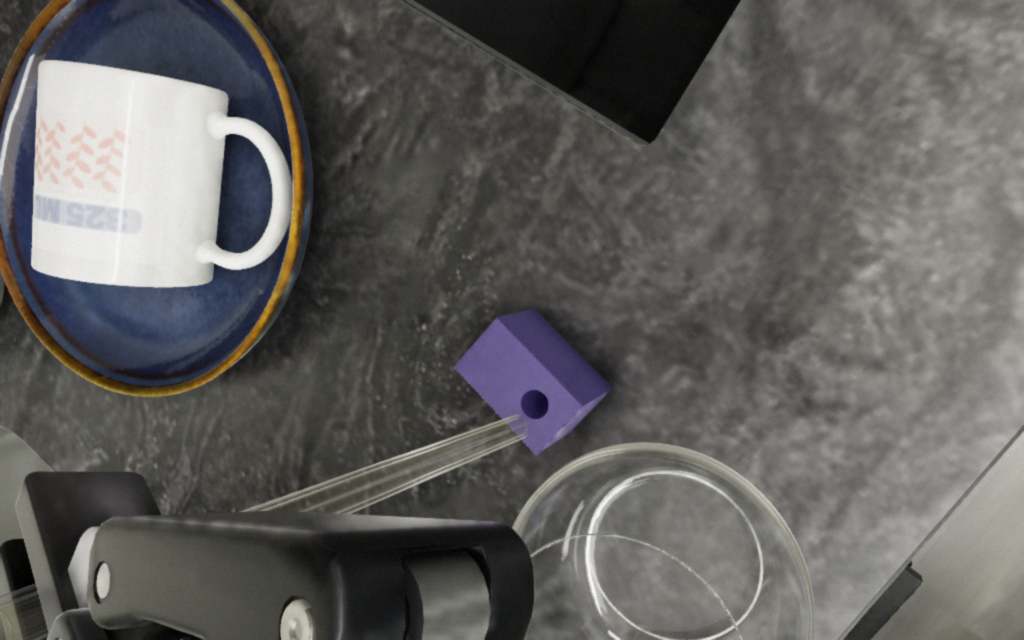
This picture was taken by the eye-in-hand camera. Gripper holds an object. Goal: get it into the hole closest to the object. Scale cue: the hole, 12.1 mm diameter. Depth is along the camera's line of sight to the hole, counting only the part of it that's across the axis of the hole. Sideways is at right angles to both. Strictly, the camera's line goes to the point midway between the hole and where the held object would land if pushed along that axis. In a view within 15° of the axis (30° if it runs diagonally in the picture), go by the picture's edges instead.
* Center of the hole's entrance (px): [534, 404]
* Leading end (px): [517, 427]
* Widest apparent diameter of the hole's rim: 30 px
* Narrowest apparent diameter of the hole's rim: 27 px
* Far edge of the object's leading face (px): [507, 432]
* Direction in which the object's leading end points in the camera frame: [0.40, -0.03, 0.92]
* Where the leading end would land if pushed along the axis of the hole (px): [525, 422]
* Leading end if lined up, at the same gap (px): [526, 408]
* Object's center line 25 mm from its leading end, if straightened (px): [492, 441]

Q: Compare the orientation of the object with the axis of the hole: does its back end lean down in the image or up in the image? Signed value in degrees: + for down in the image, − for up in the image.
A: -3

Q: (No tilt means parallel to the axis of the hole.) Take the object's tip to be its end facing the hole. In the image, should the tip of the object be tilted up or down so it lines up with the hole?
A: up

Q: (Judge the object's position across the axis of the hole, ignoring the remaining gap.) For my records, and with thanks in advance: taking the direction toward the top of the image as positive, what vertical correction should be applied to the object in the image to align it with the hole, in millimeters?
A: +4.9 mm

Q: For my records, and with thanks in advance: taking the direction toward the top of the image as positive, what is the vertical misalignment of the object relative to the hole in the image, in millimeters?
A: -4.9 mm

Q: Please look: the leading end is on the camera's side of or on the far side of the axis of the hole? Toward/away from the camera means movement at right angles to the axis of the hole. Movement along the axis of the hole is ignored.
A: Far side

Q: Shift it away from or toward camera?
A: Toward

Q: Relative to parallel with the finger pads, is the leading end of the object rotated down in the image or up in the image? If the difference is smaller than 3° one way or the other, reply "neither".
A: neither
